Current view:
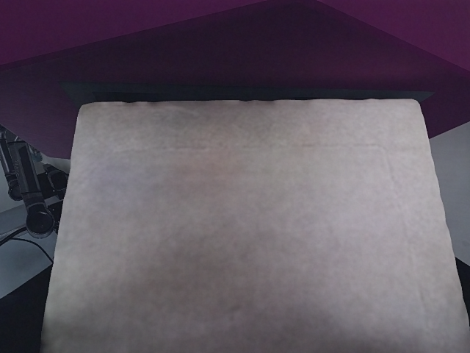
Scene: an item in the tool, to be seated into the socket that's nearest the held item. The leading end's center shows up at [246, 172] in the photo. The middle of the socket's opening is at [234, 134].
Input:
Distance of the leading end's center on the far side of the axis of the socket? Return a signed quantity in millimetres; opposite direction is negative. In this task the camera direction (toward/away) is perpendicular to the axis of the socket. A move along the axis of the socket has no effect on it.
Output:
-12
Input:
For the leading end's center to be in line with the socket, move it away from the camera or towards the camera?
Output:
away
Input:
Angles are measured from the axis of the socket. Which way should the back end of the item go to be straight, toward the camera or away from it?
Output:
Away from the camera, by 16°.
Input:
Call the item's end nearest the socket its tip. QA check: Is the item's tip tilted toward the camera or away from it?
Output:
The tip is tilted 16° away from the camera.
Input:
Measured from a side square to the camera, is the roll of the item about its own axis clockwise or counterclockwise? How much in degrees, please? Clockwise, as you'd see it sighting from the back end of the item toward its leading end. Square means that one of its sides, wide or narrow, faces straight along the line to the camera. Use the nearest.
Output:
clockwise, 2°
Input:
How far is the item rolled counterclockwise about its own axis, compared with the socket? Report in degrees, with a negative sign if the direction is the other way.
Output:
7
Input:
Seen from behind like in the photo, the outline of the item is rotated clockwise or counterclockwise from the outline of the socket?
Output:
counterclockwise
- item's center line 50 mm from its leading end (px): [251, 339]
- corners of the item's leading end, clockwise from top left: [79, 101], [420, 96], [344, 213], [143, 216]
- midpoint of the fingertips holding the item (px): [251, 263]
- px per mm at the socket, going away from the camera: 0.7
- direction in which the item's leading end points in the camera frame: [-0.02, -0.91, 0.42]
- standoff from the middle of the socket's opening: 15 mm
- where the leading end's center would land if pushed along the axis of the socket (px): [245, 125]
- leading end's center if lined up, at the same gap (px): [235, 178]
